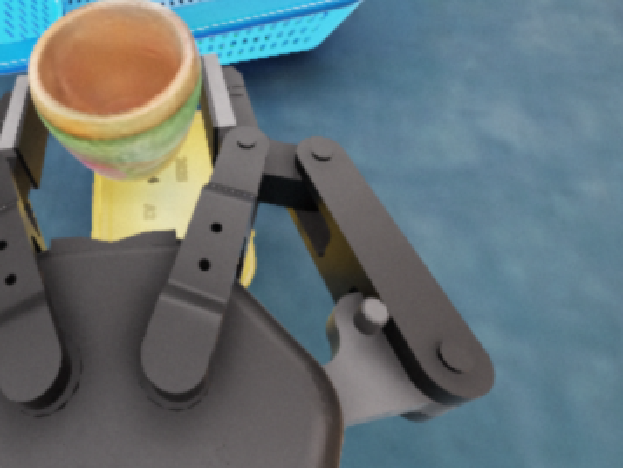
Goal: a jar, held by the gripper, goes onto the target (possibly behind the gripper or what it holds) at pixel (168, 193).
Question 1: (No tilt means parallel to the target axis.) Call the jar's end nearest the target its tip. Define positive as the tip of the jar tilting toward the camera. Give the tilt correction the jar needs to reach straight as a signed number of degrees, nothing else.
-8
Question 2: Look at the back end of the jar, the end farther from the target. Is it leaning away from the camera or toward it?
Away
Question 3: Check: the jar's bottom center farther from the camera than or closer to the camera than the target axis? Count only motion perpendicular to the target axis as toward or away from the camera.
farther
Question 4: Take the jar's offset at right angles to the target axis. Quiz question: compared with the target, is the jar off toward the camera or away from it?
Away from it
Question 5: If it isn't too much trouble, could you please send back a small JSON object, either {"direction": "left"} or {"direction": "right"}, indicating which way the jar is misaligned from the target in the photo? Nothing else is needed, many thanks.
{"direction": "left"}
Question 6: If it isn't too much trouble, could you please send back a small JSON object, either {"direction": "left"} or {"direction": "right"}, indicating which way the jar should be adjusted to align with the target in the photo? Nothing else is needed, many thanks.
{"direction": "right"}
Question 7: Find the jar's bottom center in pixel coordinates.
[132, 136]
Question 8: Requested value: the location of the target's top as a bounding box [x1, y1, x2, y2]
[96, 109, 252, 291]
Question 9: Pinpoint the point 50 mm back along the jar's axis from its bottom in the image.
[111, 57]
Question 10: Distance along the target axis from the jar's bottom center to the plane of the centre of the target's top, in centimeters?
Unclear from this far: roughly 1.20 to 3.30 cm. A closer look would help.
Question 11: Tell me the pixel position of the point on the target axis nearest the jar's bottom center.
[163, 173]
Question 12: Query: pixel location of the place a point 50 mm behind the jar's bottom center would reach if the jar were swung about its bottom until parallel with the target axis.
[110, 75]
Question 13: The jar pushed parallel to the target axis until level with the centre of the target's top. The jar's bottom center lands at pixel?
[140, 160]
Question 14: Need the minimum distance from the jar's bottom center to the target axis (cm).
2.17 cm
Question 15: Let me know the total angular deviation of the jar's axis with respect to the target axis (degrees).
8 deg
